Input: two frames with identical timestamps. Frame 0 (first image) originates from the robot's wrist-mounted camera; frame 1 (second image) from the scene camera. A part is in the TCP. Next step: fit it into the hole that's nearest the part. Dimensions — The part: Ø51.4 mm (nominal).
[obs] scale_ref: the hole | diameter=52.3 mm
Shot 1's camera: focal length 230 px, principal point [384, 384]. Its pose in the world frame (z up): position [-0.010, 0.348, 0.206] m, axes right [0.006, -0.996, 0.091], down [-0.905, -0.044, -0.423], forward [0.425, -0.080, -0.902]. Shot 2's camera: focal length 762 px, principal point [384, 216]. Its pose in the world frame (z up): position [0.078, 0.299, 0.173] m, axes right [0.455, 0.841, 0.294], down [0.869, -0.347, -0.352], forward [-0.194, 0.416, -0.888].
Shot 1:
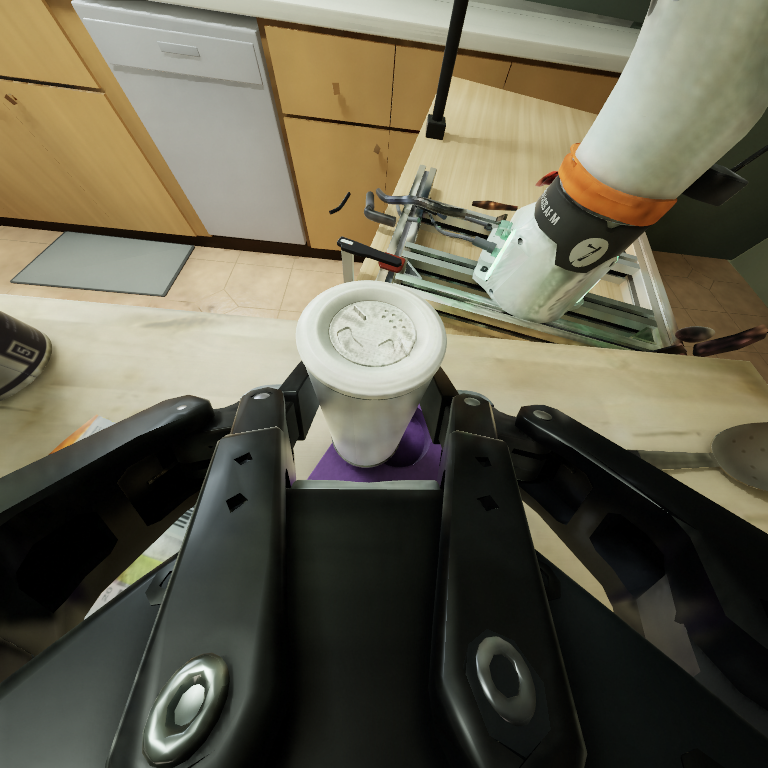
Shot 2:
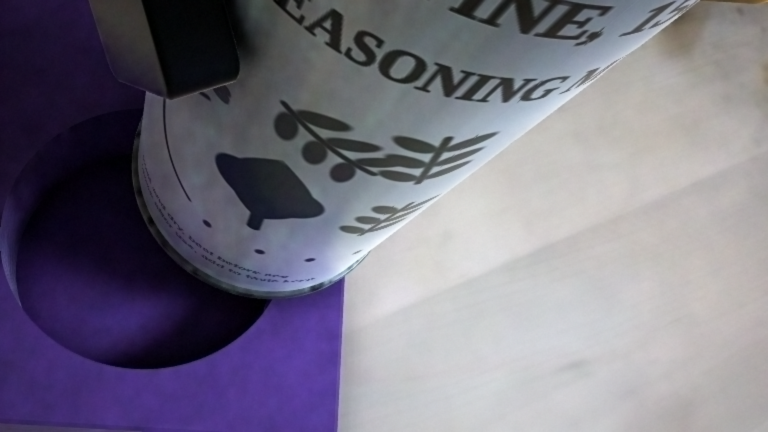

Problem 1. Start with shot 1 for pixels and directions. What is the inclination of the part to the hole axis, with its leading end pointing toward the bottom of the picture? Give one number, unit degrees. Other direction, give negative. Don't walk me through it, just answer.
4.7
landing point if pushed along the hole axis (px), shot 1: [366, 433]
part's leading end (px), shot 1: [366, 431]
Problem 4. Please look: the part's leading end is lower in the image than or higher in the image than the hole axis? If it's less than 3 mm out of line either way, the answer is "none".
none
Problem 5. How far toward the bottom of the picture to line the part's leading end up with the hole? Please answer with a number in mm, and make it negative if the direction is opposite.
-1.7
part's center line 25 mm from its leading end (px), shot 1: [367, 419]
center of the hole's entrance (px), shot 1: [398, 431]
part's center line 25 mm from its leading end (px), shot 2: [297, 121]
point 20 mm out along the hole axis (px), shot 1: [402, 424]
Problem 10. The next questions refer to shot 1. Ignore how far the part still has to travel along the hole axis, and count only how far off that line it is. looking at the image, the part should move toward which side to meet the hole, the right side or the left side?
the right side
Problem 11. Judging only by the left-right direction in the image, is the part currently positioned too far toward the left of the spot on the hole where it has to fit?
Yes
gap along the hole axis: 4.6 mm
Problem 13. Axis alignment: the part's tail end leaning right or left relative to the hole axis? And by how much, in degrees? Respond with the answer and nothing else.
0.3° left
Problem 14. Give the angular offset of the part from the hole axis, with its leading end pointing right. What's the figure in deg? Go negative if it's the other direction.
0.3
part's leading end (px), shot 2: [268, 171]
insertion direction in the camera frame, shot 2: [-0.29, 0.35, 0.89]
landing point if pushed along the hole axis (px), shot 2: [264, 180]
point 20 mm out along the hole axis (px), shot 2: [155, 190]
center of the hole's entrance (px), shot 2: [152, 230]
